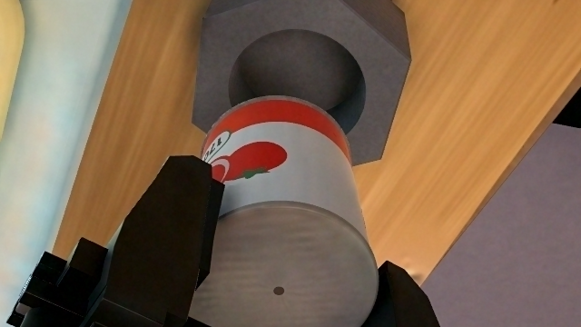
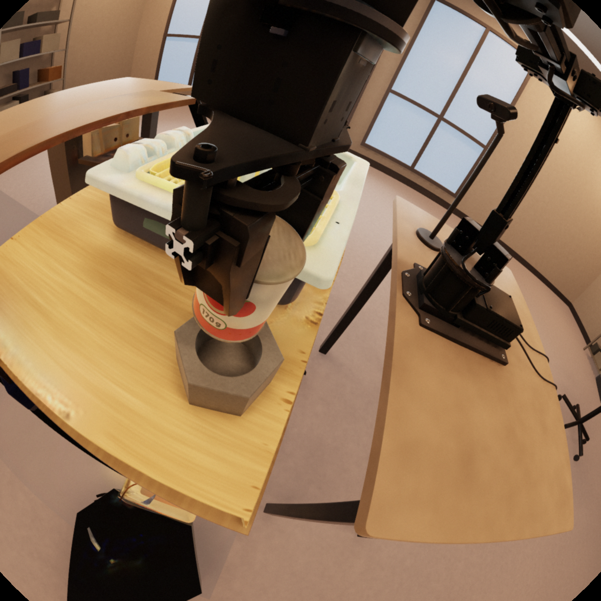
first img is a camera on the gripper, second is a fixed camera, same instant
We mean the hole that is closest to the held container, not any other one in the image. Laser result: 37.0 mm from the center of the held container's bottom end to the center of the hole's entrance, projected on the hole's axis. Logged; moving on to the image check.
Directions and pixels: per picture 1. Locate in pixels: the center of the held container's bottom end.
[276, 164]
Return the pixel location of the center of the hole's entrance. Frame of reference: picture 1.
[296, 93]
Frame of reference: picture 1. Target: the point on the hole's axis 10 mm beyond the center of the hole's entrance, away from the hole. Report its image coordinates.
[294, 108]
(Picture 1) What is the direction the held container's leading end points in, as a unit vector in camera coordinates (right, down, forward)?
[-0.03, -0.49, 0.87]
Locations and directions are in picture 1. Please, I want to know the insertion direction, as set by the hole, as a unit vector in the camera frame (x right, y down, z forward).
[0.08, -0.56, 0.82]
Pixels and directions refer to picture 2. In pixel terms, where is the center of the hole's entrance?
[229, 345]
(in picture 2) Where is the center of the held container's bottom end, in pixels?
[229, 308]
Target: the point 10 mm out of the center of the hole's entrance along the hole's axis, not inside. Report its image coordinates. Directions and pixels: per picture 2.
[230, 338]
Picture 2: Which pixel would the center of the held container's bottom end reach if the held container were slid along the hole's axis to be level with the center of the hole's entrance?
[223, 340]
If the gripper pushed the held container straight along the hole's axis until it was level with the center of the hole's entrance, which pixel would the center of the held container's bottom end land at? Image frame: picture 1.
[286, 104]
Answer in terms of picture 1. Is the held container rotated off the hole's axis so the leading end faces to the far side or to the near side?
far side
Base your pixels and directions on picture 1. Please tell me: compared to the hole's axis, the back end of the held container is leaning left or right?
right
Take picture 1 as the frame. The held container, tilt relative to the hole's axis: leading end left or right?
left
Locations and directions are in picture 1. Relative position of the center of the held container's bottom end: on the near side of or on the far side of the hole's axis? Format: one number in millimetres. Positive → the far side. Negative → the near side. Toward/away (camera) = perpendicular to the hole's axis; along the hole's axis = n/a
+4.8
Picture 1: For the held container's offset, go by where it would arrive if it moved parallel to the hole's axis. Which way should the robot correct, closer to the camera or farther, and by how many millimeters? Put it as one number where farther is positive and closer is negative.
-4.8 mm
